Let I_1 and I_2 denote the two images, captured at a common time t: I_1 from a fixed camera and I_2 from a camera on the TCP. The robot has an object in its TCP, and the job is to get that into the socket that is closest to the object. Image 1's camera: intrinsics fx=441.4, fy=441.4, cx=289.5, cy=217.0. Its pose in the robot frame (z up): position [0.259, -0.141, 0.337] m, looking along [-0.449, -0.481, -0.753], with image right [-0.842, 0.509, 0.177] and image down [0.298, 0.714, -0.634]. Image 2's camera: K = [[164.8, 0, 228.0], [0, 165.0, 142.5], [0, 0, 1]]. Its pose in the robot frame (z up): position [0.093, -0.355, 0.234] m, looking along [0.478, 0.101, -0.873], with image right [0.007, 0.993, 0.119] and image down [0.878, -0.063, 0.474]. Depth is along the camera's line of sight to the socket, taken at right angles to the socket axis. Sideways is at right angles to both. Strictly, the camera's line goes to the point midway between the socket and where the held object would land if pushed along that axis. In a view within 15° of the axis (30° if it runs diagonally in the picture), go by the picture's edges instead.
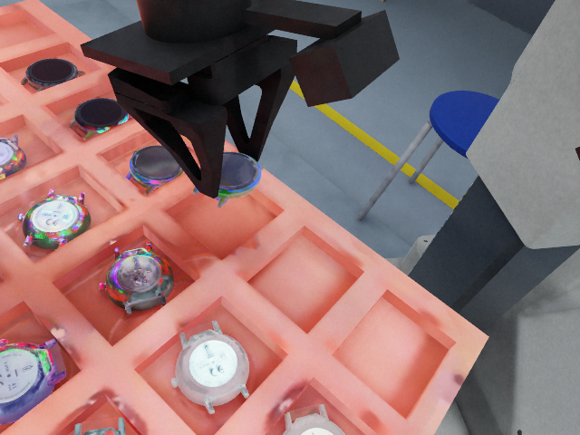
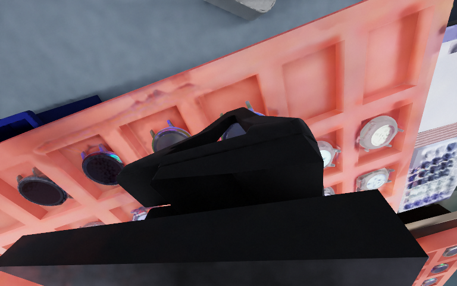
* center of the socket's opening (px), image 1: [226, 210]
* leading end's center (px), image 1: [230, 181]
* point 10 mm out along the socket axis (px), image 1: [227, 202]
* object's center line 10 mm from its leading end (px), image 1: [229, 170]
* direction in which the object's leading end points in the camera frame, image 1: [-0.07, 0.69, 0.72]
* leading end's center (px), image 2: [246, 133]
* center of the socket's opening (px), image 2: [238, 119]
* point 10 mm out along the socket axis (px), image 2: [240, 123]
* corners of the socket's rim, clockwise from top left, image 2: [196, 97], [259, 72], [274, 137], [222, 156]
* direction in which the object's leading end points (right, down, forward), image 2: [-0.01, -0.53, 0.85]
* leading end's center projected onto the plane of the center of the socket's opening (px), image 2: [239, 119]
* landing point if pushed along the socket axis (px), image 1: [226, 211]
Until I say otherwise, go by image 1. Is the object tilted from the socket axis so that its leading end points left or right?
right
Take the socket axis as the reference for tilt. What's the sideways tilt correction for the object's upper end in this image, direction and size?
Right, 6°
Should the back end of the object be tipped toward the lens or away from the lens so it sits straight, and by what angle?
Toward the lens, 3°
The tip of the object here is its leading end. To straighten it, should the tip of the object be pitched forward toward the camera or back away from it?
The tip should be pitched back away from the camera.
